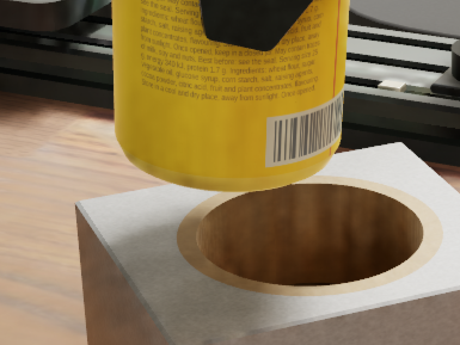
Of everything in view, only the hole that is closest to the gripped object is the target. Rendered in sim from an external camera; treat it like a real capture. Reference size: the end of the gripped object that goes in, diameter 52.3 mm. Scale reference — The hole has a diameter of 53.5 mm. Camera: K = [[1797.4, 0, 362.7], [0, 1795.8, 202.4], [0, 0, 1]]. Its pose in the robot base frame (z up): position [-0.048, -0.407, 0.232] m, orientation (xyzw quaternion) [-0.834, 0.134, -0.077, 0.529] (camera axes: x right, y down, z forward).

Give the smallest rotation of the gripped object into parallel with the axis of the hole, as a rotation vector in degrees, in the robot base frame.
[0, -4, 0]
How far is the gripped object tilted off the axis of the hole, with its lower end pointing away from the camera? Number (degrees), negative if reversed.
-0.6
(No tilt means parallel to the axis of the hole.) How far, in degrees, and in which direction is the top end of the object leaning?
3.7° to the right
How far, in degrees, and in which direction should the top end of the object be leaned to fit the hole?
3.7° to the left
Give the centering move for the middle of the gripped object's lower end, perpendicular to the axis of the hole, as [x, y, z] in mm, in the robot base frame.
[17.2, -4.9, 0.0]
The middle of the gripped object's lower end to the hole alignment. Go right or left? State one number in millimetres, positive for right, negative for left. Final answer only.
+17.9
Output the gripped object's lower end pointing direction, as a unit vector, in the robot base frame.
[-0.07, 0.01, -1.00]
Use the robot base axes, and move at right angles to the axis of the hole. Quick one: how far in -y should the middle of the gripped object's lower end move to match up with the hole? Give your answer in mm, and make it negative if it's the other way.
+4.9
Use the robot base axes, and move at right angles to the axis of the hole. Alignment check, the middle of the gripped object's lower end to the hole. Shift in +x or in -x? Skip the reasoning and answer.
+x
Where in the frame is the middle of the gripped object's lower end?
[227, 152]
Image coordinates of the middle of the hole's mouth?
[309, 231]
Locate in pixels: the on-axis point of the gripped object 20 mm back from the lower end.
[229, 69]
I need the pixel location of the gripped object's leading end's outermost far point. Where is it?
[228, 113]
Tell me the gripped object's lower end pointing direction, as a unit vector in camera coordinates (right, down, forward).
[-0.05, 0.91, 0.41]
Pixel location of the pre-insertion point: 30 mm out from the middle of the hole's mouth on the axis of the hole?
[306, 110]
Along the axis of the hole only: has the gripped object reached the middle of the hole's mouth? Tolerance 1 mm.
No
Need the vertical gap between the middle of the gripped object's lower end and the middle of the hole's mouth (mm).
20.3 mm
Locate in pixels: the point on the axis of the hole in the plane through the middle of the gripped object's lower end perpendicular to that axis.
[307, 150]
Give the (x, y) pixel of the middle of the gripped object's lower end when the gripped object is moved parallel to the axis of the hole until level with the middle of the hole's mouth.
[231, 233]
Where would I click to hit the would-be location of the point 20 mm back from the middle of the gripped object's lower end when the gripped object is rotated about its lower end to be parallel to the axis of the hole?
[223, 69]
